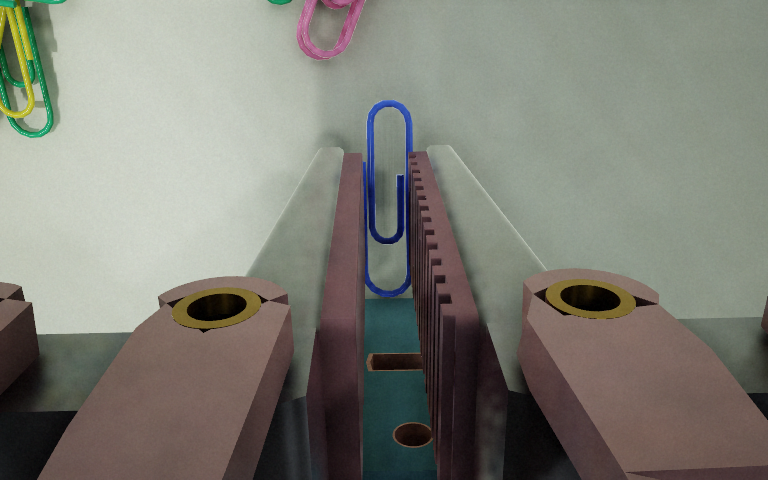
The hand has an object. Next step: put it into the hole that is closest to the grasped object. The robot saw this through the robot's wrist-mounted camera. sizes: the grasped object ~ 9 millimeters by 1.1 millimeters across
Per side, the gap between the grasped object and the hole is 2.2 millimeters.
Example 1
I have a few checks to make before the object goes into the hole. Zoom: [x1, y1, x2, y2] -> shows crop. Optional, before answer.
[250, 90, 630, 470]
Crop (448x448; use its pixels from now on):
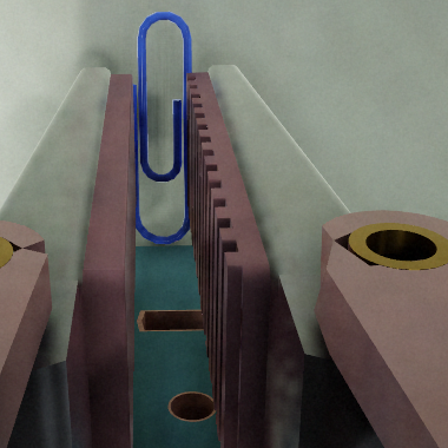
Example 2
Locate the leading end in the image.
(162, 244)
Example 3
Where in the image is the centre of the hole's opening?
(186, 320)
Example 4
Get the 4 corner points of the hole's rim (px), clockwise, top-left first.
(142, 311), (230, 310), (233, 328), (141, 330)
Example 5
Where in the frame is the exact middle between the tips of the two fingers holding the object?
(160, 143)
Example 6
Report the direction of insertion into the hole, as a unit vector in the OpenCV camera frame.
[0.02, 0.94, 0.34]
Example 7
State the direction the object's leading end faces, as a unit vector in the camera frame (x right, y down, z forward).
[0.02, 0.96, 0.28]
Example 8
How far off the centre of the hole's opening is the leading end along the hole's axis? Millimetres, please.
11 mm
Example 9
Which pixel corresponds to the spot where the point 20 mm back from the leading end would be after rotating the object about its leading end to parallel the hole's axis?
(159, 112)
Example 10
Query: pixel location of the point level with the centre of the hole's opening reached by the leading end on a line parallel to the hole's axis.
(163, 311)
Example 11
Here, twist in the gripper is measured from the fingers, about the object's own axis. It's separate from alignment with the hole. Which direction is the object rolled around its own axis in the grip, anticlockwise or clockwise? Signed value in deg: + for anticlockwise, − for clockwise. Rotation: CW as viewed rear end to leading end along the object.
-11
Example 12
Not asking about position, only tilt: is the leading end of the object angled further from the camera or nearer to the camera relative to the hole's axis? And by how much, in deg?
3° nearer
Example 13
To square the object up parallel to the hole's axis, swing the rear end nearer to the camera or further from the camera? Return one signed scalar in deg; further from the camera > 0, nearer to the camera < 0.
-3
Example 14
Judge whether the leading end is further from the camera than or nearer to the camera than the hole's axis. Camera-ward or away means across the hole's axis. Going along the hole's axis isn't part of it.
further
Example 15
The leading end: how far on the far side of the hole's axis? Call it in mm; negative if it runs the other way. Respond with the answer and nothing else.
3
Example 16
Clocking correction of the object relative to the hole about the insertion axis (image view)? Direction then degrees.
CCW 9 deg
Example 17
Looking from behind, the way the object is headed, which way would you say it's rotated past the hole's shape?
Clockwise.
